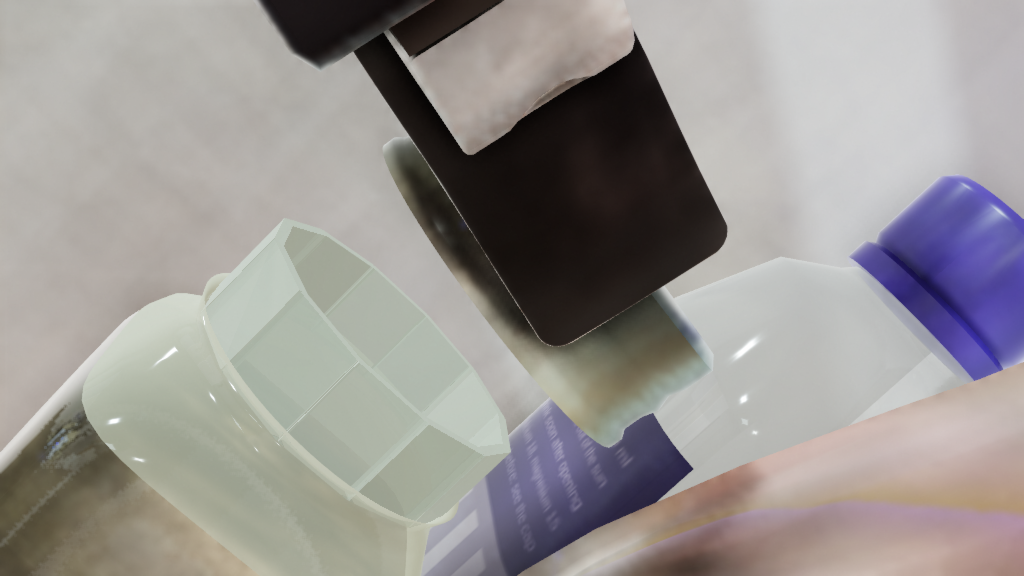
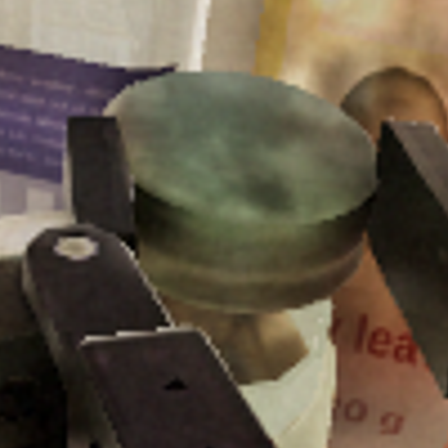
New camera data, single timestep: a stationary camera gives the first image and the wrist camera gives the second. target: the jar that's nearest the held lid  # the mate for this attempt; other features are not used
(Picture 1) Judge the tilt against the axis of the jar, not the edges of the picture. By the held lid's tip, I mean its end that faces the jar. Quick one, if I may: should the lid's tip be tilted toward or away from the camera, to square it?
Away
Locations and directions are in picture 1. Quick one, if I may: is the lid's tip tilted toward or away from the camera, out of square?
Toward
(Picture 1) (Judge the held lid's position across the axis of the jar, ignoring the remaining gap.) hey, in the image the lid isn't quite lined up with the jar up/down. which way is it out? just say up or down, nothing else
down
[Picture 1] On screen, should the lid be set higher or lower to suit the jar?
higher
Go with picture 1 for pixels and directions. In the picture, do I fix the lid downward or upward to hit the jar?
Fix it upward in the picture.
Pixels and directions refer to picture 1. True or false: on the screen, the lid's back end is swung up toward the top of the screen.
False
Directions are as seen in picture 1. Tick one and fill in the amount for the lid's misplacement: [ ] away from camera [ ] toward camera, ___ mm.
Away from camera, 1.6 mm
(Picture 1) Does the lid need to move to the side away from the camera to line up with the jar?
No
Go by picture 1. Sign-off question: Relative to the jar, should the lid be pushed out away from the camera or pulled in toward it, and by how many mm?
In toward the camera, 1.6 mm
